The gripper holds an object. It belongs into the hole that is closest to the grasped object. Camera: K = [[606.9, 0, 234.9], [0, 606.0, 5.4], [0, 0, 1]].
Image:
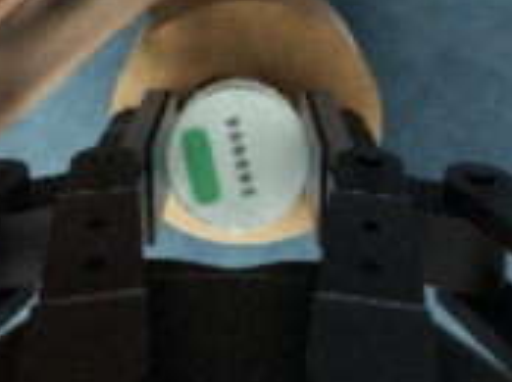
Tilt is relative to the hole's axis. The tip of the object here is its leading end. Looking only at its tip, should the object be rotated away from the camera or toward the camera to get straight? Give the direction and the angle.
Toward the camera, 21.0°
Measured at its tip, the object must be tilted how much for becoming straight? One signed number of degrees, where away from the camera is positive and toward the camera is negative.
-21.0°
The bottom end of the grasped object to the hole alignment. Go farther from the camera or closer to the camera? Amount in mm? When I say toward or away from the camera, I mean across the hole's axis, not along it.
0 mm
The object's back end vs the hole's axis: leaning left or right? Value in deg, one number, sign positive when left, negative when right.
+0.7
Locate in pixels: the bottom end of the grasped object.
(238, 144)
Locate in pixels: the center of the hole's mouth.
(246, 131)
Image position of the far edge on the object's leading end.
(239, 211)
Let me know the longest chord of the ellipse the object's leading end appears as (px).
134
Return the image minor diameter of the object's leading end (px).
131
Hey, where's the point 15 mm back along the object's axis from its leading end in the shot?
(237, 154)
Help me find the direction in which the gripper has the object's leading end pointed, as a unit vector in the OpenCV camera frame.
[0.02, 0.07, 1.00]
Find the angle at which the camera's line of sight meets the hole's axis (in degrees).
28.8
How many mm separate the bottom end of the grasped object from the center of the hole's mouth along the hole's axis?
7 mm
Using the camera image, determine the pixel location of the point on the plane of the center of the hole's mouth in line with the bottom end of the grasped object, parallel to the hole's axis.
(237, 130)
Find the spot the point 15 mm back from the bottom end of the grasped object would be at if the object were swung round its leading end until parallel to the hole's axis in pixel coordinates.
(238, 177)
